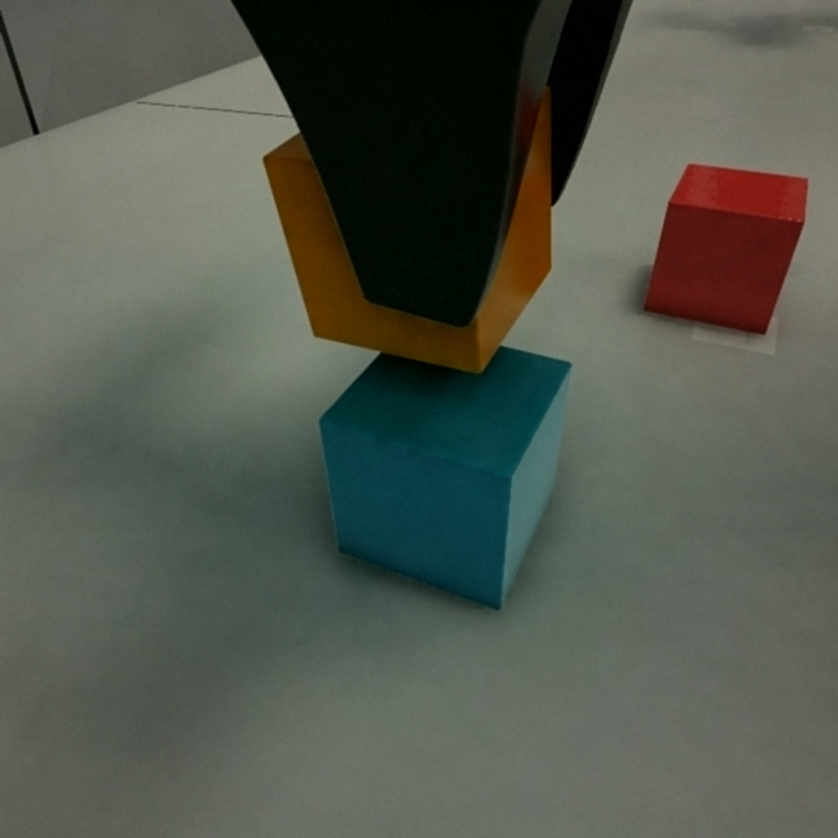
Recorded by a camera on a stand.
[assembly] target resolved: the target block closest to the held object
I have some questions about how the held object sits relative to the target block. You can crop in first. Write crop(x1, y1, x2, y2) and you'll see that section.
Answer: crop(260, 110, 740, 590)
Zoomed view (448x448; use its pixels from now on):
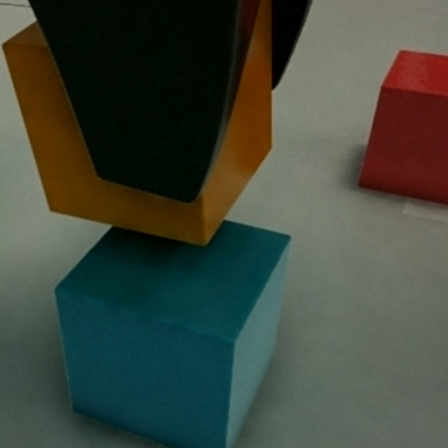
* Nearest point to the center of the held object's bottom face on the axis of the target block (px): (179, 226)
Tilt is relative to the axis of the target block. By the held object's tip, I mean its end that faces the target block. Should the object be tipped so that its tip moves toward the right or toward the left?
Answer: Its tip should move toward the left.
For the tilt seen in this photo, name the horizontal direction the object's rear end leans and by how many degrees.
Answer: Left, 6.4°
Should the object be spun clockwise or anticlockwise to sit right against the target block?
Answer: anticlockwise
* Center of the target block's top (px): (178, 258)
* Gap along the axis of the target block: 8.4 mm
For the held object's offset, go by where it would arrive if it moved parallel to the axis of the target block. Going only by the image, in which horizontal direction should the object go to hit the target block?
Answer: Rightward
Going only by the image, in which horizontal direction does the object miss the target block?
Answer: Leftward
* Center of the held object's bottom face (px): (162, 180)
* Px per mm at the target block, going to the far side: 2.7
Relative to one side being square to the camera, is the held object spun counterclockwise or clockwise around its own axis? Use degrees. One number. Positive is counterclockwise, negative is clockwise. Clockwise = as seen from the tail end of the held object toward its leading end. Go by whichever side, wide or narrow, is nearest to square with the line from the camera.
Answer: -31.1
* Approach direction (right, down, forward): [0.02, 0.78, 0.62]
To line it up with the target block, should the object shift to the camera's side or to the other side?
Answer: the camera's side
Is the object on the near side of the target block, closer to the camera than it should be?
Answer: No
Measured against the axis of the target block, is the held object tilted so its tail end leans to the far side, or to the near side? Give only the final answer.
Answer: Near side
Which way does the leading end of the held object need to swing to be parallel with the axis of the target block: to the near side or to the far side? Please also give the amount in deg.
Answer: 4.1° to the near side
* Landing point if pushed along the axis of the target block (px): (163, 210)
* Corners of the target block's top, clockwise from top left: (136, 196), (293, 232), (235, 342), (51, 288)
